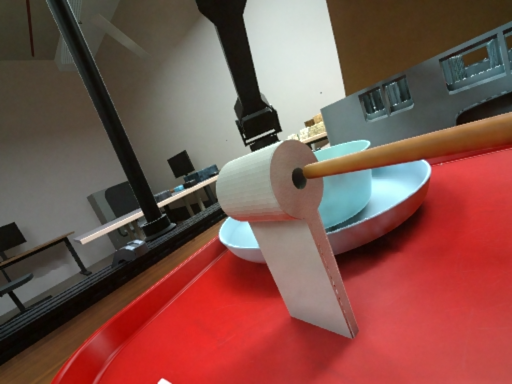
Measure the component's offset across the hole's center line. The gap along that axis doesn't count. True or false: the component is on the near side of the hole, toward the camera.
False

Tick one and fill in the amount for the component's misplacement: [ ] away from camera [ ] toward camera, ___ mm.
Away from camera, 1 mm

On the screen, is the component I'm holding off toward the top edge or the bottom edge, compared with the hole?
top

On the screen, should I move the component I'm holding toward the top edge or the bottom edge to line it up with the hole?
bottom

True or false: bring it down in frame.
True
